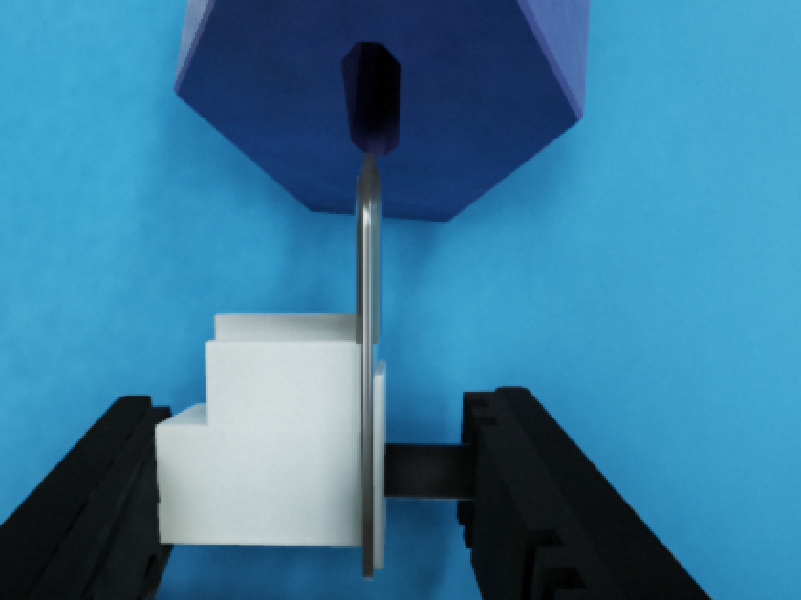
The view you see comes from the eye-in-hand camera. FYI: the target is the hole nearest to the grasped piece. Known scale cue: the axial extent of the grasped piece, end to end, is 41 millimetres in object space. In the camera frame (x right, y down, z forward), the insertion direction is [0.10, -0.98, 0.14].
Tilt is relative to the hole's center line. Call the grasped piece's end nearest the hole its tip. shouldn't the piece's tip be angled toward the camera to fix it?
no
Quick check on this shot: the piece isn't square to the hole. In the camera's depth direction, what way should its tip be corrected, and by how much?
Away from the camera, 13°
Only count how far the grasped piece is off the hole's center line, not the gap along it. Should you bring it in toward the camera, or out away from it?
In toward the camera
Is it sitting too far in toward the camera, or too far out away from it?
Too far out away from it
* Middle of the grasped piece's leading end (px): (369, 155)
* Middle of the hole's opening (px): (373, 107)
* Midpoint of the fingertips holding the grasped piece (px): (326, 457)
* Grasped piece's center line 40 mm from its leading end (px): (370, 540)
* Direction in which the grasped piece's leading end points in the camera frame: [0.00, -1.00, -0.09]
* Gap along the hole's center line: 3.8 mm
